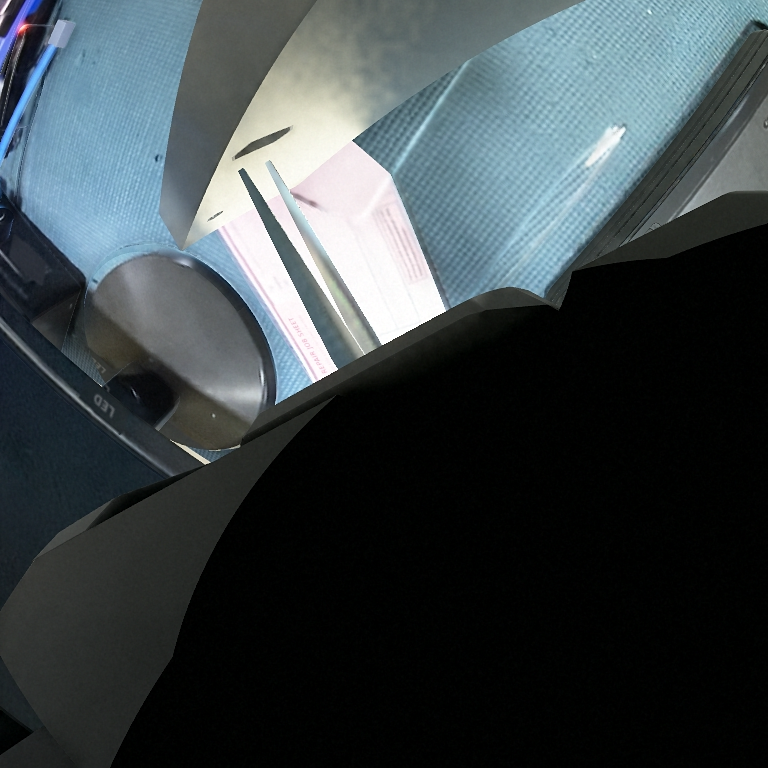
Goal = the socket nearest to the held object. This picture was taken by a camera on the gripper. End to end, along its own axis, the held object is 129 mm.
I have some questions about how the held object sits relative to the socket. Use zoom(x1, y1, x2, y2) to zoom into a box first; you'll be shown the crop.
zoom(130, 80, 360, 310)
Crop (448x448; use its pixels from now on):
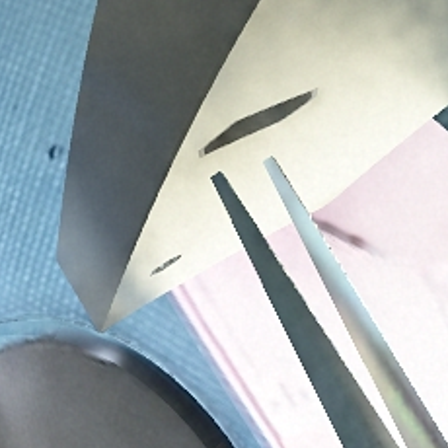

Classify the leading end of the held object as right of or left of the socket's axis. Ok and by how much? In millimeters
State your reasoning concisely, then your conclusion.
Leading end at x=242, y=165, socket at x=258, y=121
Gap along the axis ≈ 4.2 mm
Pushed straight in, it lands at x=226, y=140
Its miss has a component of 36.9 px left
Scale that way ≈ 7.96 px/mm
Offset = 36.9 / 7.96 = 4.6 mm
=> left, 4.6 mm

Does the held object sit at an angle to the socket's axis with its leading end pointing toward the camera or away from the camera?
away

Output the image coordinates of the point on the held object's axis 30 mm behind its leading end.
x=353, y=358

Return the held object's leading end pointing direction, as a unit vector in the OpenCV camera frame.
[-0.49, -0.85, -0.17]
